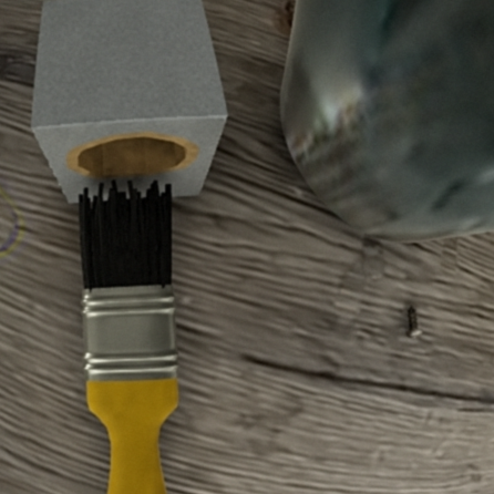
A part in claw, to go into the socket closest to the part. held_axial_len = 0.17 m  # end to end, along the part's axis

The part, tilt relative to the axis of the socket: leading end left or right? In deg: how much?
Right, 1 degree

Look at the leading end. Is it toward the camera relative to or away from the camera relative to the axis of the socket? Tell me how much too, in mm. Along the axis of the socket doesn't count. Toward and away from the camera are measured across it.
Away, 13 mm

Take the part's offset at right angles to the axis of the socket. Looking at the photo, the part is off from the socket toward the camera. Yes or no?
No

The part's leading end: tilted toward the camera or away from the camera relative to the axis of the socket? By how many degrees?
0 degrees
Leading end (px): (123, 187)
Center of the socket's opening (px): (131, 157)
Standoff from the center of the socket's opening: 4 mm
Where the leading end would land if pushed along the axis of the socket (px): (123, 176)
